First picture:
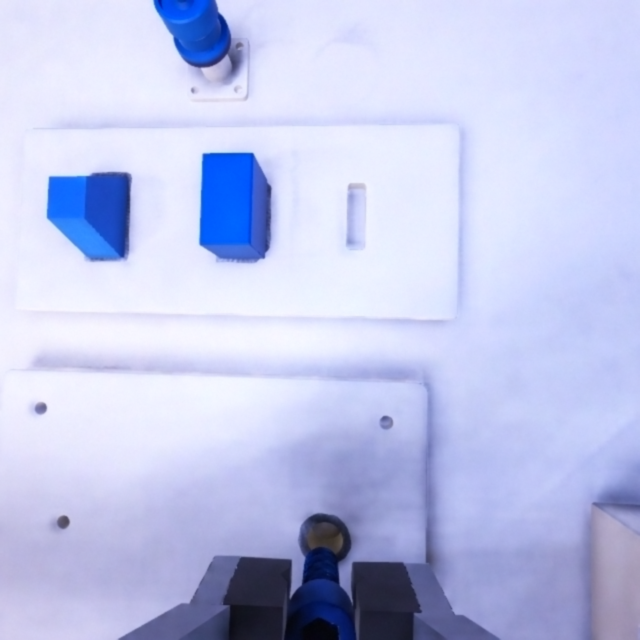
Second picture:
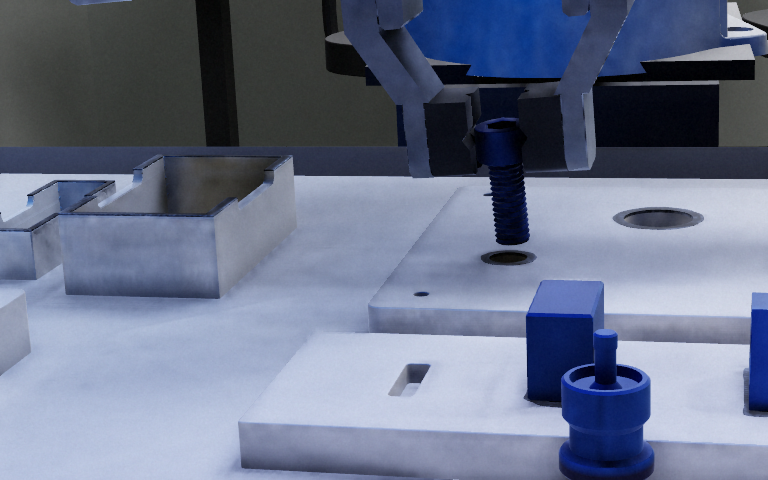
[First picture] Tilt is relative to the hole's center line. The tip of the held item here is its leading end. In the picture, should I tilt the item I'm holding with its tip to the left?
No

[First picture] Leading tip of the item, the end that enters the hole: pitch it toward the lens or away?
Toward the lens

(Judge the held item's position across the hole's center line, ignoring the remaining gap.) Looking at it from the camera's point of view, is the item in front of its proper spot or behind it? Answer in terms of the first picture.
behind

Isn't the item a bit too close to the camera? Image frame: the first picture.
No
